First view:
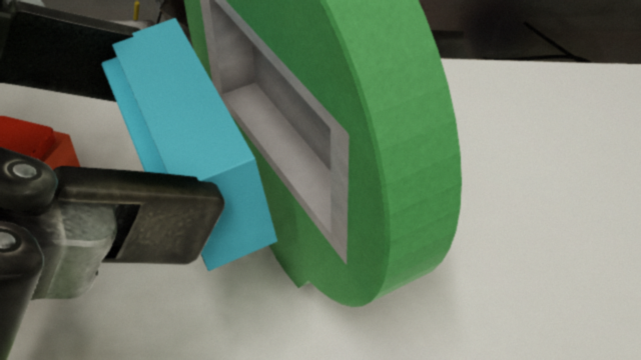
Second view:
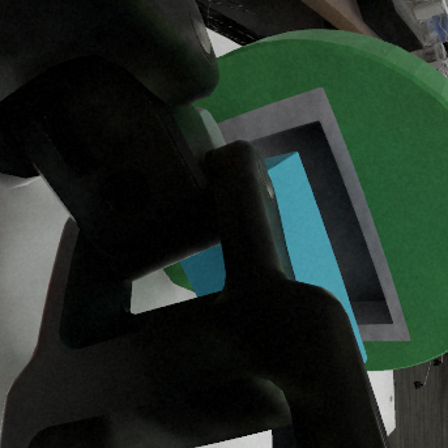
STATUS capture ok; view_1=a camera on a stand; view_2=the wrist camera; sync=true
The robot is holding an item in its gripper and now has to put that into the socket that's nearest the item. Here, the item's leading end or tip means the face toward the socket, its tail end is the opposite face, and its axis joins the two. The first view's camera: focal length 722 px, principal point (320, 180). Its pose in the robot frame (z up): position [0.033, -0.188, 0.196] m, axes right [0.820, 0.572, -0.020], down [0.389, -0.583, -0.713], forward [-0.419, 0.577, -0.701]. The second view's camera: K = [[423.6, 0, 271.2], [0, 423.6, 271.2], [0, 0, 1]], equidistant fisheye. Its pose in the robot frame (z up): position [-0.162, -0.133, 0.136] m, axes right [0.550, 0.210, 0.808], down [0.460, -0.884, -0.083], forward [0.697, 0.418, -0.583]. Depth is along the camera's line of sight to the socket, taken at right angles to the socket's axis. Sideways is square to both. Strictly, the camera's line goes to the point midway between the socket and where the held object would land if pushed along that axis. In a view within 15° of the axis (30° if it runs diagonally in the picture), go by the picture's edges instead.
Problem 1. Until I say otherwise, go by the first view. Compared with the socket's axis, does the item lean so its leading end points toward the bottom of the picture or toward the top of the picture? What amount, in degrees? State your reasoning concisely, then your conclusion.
Leading end at (224, 124)
20 mm back along its center line: (154, 152)
If it were straight, that would be at (154, 150)
The difference has a component of 1.7 px toward the bottom of the picture
At about 3.83 px/mm, that's 1.7 / 3.83 = 0.4 mm
Its tail end leans asin(0.4 / 20) = 1° that way, so its leading end points toward the top of the picture
=> Up, 1°

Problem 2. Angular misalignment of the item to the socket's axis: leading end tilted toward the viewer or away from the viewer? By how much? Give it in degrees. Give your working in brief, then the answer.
Leading end at (224, 124)
20 mm back along its center line: (154, 152)
If it were straight, that would be at (154, 150)
The difference has a component of 1.8 px away from the viewer
At about 0.6 px/mm, that's 1.8 / 0.6 = 3.0 mm
Its tail end leans asin(3.0 / 20) = 9° that way, so its leading end points toward the viewer
=> Toward, 9°
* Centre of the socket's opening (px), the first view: (267, 108)
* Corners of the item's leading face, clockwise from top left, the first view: (175, 17), (255, 157), (277, 242), (202, 100)
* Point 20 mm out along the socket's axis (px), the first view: (200, 133)
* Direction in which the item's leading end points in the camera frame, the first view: [0.90, -0.38, 0.20]
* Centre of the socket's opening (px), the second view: (306, 241)
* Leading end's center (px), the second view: (290, 267)
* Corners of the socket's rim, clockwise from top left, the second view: (210, 154), (319, 120), (393, 324), (296, 325)
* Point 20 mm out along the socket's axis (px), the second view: (279, 282)
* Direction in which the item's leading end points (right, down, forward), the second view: [0.55, -0.53, 0.64]
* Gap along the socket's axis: 13.0 mm
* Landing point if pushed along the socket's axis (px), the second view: (307, 242)
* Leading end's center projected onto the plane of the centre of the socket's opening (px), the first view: (267, 108)
